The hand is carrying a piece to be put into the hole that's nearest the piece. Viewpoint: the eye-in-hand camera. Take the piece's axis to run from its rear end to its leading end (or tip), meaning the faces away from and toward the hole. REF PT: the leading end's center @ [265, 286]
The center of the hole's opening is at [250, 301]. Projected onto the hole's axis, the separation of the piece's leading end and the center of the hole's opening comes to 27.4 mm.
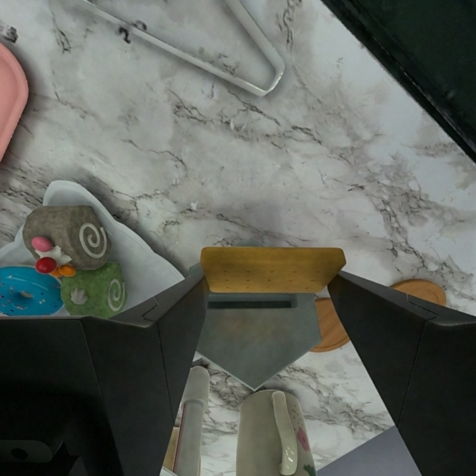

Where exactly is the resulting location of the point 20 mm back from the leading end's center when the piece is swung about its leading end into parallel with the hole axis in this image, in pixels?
[270, 272]
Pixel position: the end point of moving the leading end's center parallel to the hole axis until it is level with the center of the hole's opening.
[259, 300]
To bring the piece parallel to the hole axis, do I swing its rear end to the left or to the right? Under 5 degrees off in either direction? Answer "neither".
neither
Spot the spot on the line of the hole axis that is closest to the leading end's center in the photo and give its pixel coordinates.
[254, 287]
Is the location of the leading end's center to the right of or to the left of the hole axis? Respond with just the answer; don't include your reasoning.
right
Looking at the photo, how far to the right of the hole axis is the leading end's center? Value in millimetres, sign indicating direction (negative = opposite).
+5
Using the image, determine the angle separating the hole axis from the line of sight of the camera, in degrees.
16
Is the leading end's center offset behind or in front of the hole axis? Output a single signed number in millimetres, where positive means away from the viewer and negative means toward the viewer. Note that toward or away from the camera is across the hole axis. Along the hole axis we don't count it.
+2
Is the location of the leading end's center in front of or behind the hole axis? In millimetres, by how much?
2 mm behind
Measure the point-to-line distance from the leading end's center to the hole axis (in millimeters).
6
